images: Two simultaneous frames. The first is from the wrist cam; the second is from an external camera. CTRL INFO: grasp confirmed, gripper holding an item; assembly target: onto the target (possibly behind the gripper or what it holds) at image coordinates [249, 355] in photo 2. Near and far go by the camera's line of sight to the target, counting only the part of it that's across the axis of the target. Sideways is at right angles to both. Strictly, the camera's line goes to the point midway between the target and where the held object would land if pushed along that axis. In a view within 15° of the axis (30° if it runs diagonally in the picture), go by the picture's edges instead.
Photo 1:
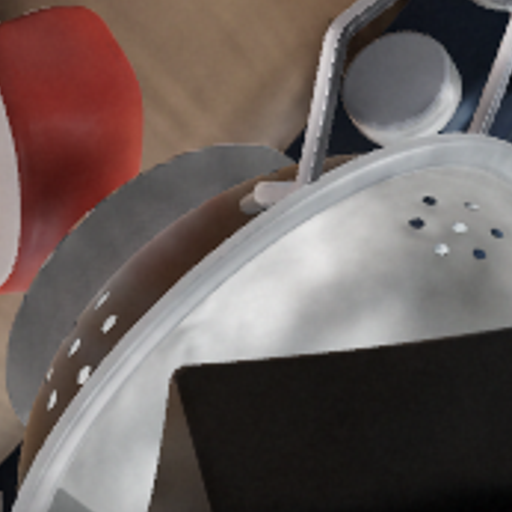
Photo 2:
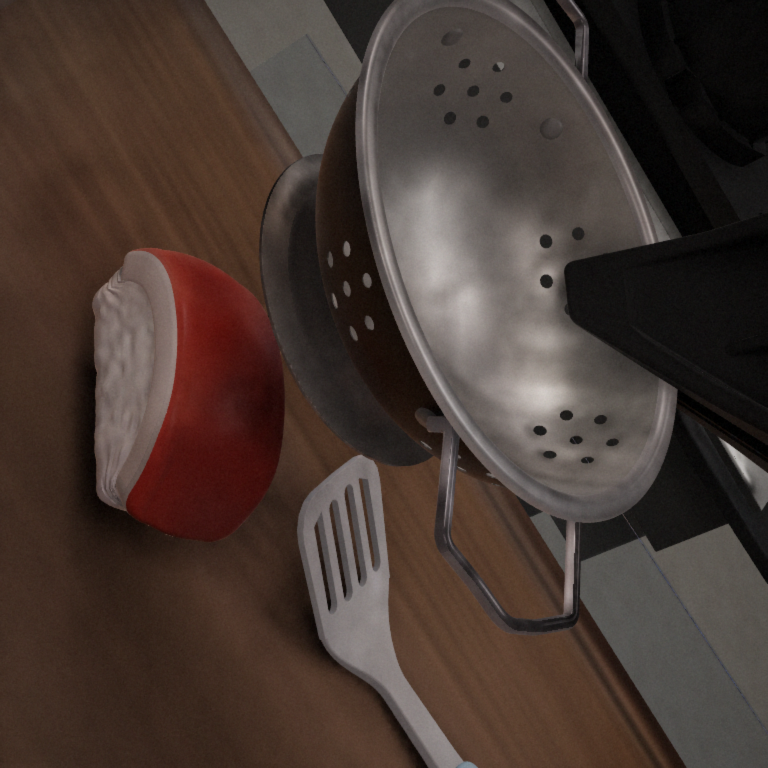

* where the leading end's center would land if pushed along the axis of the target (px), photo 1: (71, 209)
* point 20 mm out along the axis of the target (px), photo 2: (323, 315)
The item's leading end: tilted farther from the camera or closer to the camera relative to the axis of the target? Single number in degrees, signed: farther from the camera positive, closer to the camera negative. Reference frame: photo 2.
-1
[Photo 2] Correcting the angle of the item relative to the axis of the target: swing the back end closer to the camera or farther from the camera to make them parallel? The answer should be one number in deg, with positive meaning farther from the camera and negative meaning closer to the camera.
-1
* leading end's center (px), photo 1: (172, 306)
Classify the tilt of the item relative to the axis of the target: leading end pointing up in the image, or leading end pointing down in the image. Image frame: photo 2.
up
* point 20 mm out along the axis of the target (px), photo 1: (145, 281)
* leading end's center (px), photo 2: (365, 309)
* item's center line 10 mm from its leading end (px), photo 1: (208, 341)
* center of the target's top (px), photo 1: (78, 216)
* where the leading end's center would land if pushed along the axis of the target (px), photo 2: (256, 367)
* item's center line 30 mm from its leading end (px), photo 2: (498, 261)
